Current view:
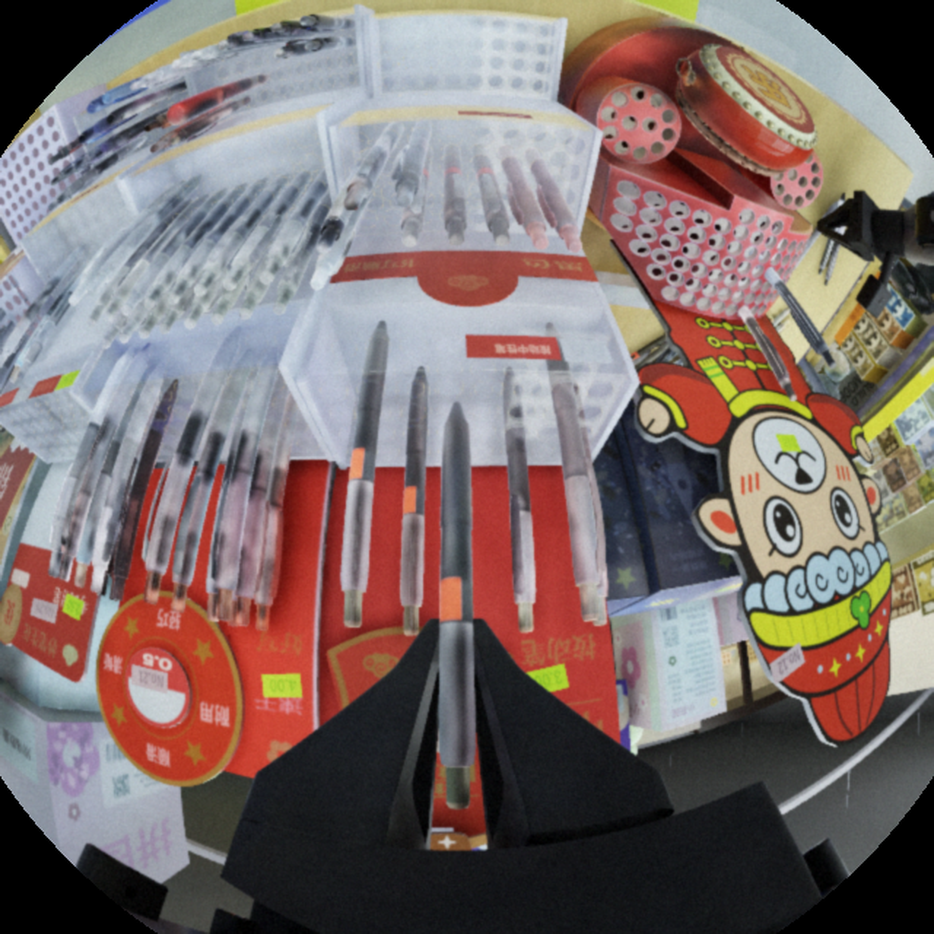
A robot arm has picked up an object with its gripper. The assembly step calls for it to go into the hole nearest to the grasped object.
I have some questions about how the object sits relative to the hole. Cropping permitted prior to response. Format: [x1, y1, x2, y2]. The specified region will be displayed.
[380, 350, 530, 500]
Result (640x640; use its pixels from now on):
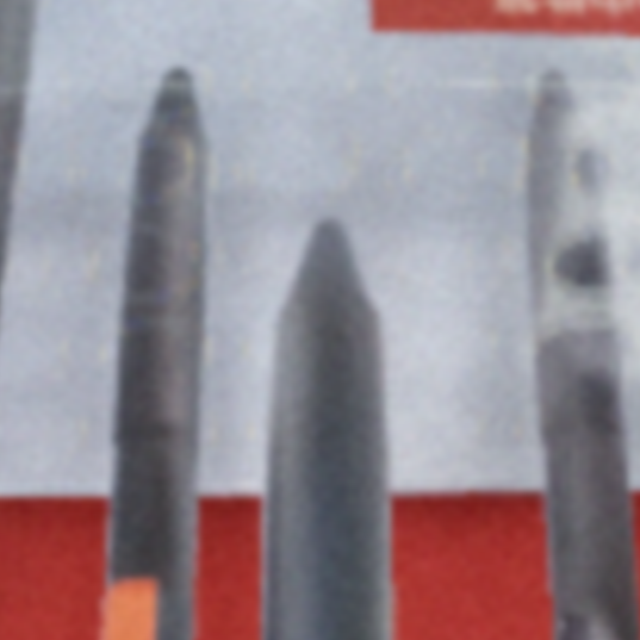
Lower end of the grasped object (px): (328, 226)
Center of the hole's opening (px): (297, 167)
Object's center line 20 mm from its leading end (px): (327, 381)
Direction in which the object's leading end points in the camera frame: [-0.01, -0.80, 0.59]
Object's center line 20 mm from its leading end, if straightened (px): (331, 397)
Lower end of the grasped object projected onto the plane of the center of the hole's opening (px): (327, 157)
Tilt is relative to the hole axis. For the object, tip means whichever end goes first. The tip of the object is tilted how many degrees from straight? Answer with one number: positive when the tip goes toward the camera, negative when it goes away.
-7°
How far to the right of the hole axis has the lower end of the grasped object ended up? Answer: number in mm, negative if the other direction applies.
3
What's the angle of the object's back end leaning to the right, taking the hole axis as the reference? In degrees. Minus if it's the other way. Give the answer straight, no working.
-1
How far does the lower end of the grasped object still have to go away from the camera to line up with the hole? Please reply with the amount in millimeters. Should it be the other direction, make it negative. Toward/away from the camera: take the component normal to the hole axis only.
1
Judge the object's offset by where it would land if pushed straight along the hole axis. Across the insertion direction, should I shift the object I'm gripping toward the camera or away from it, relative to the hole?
I should shift it away from the camera.
